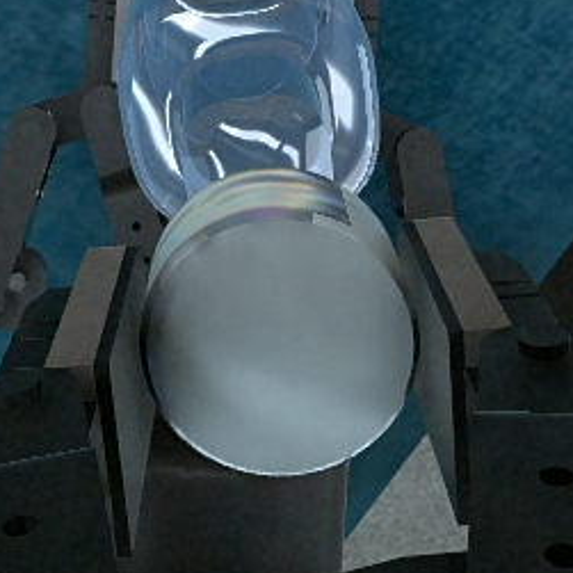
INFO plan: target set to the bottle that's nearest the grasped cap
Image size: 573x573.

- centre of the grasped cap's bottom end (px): [275, 290]
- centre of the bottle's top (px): [258, 168]
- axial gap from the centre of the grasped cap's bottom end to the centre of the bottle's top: 44 mm
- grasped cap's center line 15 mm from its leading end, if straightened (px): [283, 351]
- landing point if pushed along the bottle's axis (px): [258, 159]
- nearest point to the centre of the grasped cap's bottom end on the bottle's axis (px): [274, 301]
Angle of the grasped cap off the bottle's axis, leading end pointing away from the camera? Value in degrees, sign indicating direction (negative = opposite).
+7
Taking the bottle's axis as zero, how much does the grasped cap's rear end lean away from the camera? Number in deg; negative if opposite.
-7
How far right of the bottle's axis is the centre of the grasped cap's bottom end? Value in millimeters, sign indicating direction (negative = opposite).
0
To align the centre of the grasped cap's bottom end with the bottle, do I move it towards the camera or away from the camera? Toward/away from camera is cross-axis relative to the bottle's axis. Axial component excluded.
away
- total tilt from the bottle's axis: 7°
